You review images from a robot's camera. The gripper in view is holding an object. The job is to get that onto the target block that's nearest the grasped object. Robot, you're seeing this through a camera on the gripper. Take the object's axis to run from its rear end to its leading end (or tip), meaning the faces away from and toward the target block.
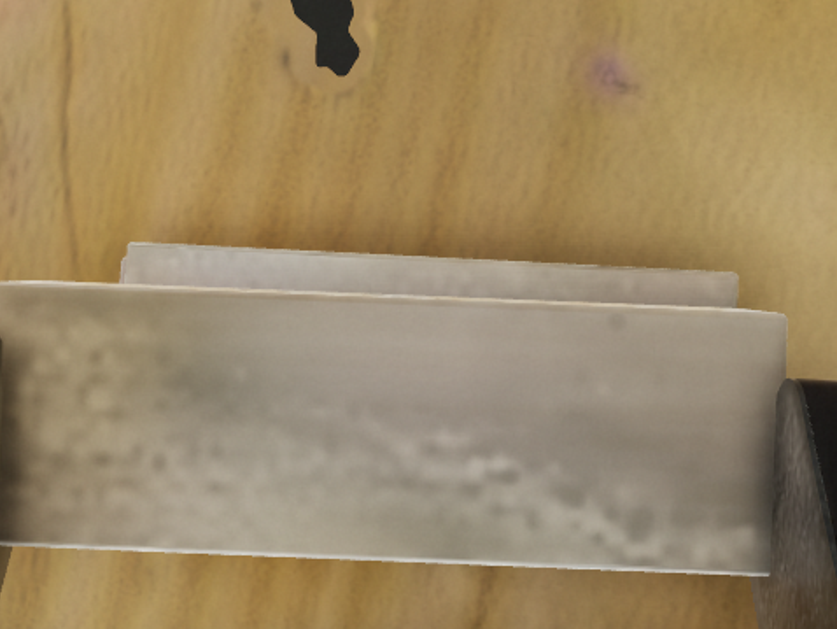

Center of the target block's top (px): (410, 358)
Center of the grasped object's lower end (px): (382, 411)
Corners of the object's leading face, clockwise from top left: (30, 279), (742, 308), (736, 543), (18, 515)
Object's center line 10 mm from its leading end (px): (383, 423)
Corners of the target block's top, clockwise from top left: (123, 238), (742, 269), (734, 494), (107, 439)
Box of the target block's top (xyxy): [107, 238, 742, 494]
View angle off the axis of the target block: 10°
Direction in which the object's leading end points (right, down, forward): [0.00, 0.05, 1.00]
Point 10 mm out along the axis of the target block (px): (394, 359)
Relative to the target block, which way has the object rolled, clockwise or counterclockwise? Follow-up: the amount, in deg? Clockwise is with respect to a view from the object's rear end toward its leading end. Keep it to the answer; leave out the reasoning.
Counterclockwise, 1°
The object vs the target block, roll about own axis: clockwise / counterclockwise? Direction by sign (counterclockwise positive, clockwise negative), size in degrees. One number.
1
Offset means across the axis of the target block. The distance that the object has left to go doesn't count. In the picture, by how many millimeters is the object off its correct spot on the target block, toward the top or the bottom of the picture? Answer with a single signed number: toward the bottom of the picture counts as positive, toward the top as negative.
+5.3 mm
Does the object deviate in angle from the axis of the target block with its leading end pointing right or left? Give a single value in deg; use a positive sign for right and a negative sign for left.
-12
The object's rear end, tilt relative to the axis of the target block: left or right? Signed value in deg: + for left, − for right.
-12
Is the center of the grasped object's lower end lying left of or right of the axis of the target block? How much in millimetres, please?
Right, 0.2 mm
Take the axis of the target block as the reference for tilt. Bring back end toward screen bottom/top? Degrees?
Toward screen top, 3°
